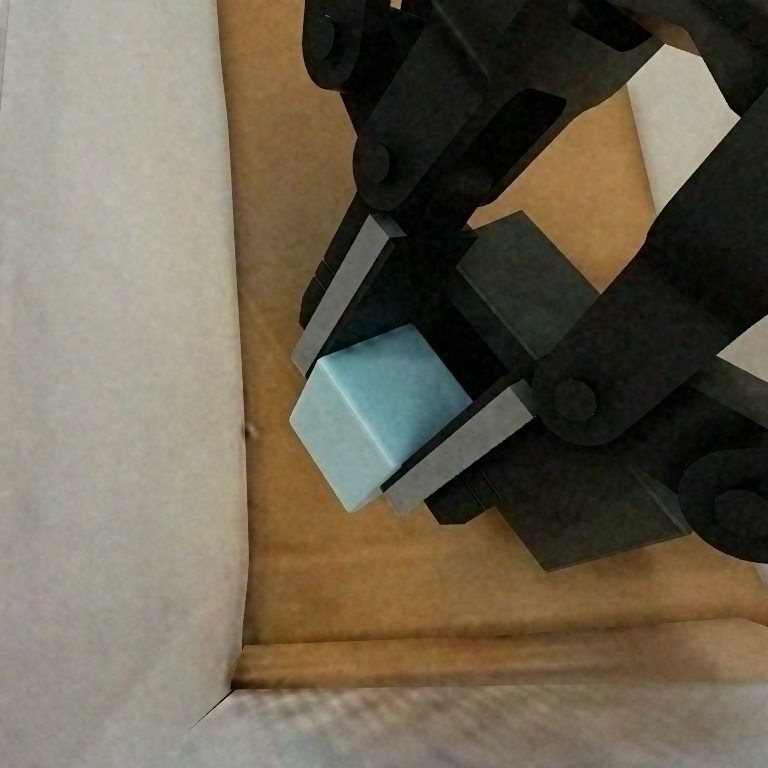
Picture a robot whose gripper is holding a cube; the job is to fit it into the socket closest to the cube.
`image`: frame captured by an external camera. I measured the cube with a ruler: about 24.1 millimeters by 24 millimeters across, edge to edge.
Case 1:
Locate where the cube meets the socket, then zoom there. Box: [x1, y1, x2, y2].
[260, 210, 610, 560]
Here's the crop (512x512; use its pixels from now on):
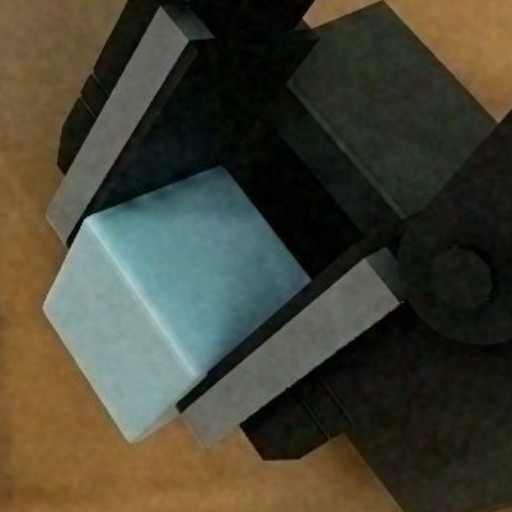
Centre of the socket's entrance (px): [287, 239]
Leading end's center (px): [237, 272]
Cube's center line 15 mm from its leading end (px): [160, 311]
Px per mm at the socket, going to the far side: 4.1
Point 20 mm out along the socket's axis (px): [183, 302]
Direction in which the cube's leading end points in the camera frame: [0.74, -0.34, 0.58]
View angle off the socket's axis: 53°
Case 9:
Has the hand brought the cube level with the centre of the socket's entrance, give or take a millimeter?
No
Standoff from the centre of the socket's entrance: 7 mm
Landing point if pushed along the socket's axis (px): [272, 250]
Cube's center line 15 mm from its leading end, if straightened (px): [158, 320]
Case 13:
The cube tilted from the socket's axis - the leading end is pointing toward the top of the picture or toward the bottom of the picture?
Down
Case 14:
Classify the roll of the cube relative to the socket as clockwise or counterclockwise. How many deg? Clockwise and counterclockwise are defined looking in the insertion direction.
0°
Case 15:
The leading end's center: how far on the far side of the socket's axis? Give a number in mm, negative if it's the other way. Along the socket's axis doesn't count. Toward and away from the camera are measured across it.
+5
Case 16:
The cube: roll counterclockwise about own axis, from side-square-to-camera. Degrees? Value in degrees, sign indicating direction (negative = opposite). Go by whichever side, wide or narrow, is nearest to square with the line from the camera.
+14
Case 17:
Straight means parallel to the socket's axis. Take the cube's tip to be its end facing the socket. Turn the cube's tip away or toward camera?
toward
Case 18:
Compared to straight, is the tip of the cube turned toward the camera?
No
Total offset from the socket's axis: 5 mm
